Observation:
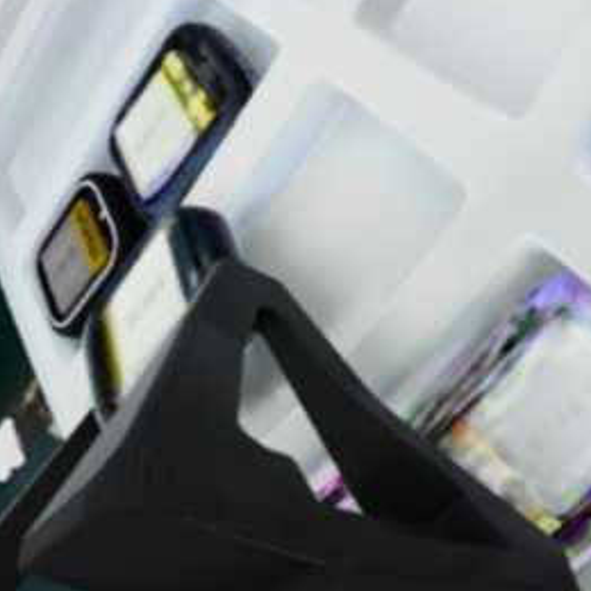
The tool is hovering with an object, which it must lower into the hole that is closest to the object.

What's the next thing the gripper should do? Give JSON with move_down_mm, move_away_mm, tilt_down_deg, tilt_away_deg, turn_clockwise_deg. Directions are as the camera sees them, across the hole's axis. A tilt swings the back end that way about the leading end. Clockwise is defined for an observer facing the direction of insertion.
{"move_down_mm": 0.7, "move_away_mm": -9.0, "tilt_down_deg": 11, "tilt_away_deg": -9, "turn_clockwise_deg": 0}
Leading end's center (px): [183, 331]
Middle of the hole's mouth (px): [229, 334]
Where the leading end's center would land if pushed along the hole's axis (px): [201, 331]
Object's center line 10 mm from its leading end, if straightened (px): [149, 330]
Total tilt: 14°
